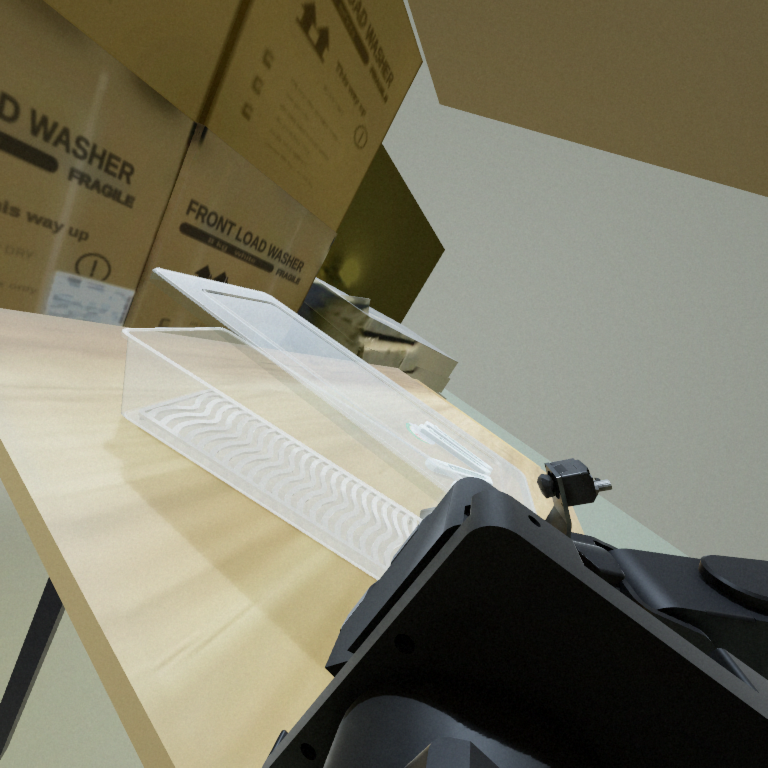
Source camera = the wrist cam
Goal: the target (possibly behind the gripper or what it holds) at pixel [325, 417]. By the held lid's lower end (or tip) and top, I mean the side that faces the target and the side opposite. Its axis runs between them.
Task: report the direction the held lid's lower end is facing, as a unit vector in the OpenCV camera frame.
[-0.51, 0.81, 0.28]
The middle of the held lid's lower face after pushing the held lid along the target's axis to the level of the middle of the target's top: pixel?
[328, 432]
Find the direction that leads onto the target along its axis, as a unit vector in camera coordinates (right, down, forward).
[-0.51, 0.83, 0.23]
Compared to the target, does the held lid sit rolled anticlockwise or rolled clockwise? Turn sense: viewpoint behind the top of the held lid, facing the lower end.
clockwise
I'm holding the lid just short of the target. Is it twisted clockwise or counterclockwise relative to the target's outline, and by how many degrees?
Clockwise, 10 degrees.
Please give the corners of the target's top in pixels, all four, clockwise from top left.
[115, 327], [224, 327], [464, 478], [484, 561]
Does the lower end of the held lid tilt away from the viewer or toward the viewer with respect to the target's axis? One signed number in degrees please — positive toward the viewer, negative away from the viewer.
-3
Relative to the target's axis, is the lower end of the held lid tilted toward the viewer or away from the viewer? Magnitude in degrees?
3° away
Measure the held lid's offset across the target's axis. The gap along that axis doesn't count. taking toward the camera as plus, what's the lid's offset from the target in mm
+20.3 mm
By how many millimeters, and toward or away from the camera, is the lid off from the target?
20.3 mm toward the camera.
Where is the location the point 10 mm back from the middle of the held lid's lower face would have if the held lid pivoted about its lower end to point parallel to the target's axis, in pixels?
[359, 379]
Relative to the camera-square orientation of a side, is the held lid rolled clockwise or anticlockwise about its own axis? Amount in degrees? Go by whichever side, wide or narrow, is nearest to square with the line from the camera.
16° clockwise
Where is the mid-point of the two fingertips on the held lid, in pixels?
[480, 521]
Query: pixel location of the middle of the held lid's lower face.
[352, 390]
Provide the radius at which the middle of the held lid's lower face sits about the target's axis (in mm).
21.9
